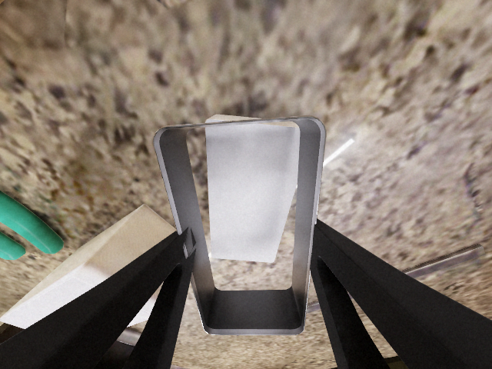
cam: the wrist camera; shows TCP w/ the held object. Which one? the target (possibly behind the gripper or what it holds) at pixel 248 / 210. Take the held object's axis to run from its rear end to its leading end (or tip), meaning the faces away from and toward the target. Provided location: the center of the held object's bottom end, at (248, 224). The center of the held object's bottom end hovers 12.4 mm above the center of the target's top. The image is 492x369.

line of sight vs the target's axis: 40°
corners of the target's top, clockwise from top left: (203, 116), (315, 127), (274, 263), (210, 258)

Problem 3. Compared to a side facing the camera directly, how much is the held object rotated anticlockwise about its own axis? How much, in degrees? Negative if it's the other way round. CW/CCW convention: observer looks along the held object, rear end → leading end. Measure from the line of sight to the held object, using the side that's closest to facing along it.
5

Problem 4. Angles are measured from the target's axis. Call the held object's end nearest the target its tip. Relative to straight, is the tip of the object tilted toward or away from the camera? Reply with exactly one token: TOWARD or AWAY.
AWAY

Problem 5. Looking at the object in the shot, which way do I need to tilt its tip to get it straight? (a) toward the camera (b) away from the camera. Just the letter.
a
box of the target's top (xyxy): [203, 116, 315, 263]
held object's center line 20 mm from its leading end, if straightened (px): (247, 258)
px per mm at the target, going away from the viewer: 1.3
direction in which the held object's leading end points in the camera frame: [0.03, -0.35, 0.93]

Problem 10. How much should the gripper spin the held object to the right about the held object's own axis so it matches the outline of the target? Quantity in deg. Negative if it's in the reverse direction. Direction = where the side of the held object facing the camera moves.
9
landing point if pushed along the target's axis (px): (248, 210)
